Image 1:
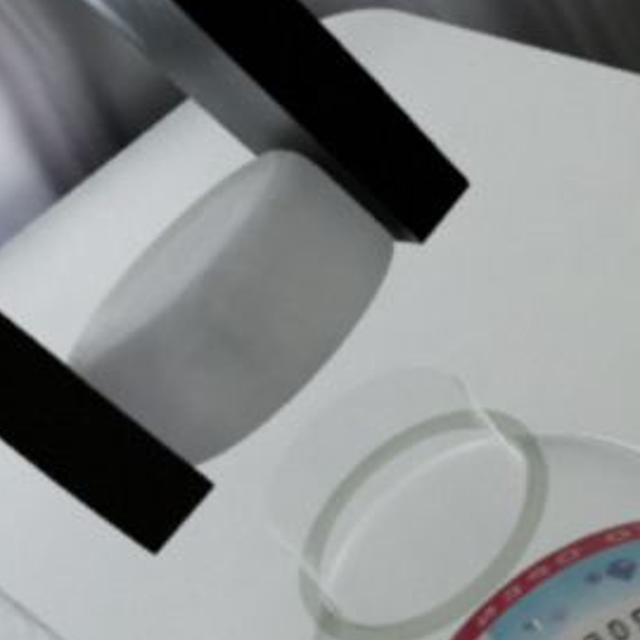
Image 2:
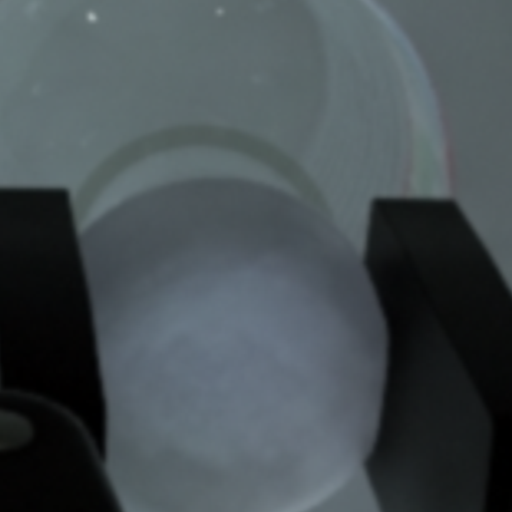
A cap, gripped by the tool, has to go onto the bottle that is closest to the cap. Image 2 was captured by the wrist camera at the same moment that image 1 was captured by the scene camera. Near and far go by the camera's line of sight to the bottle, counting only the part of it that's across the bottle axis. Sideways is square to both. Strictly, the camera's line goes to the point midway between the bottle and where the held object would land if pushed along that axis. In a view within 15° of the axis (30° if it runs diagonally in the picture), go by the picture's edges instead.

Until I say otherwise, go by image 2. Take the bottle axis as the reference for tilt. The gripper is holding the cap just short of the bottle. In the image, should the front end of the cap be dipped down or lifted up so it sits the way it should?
down
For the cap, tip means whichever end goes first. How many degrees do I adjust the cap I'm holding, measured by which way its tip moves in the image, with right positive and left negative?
5°
